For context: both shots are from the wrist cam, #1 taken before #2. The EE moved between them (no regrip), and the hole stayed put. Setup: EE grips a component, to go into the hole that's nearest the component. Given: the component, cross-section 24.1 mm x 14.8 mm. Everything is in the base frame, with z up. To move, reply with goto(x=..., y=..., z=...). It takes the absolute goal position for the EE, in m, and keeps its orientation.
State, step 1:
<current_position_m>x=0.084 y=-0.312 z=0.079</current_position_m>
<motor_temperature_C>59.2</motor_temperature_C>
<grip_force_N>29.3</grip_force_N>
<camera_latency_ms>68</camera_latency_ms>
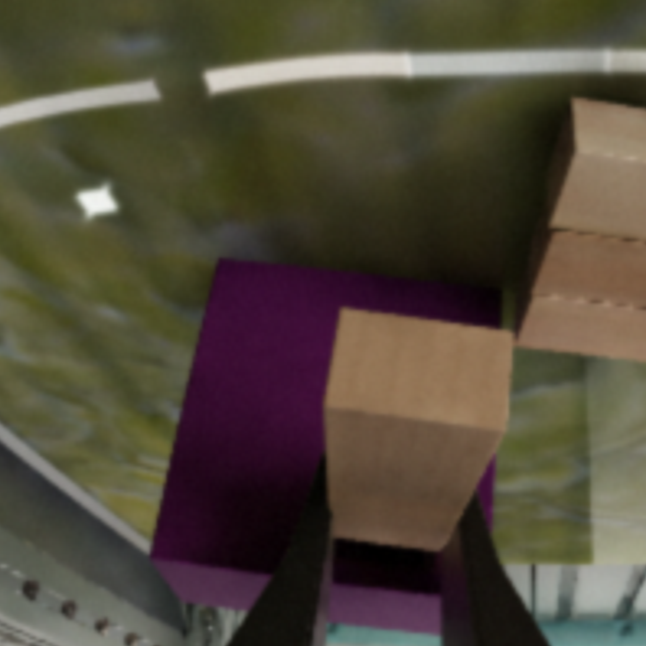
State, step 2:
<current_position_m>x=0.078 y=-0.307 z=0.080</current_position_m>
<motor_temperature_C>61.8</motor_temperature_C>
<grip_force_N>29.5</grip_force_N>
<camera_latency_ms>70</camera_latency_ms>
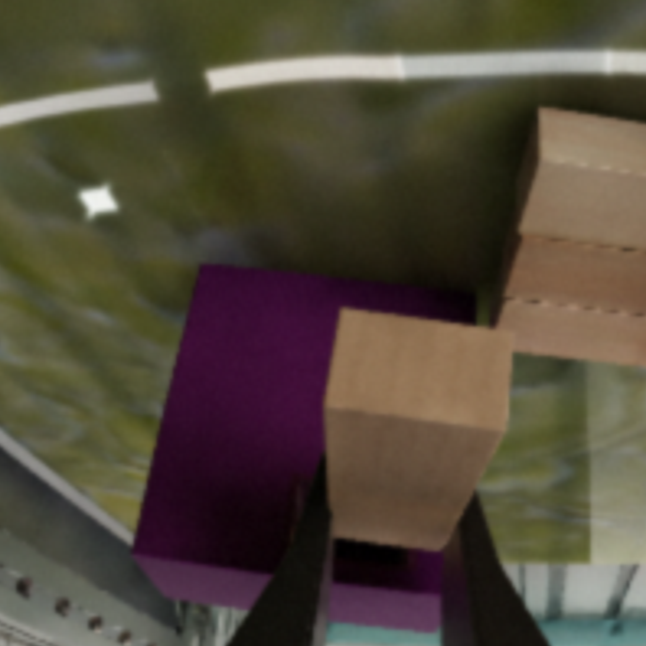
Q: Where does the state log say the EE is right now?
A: x=0.078 y=-0.307 z=0.080
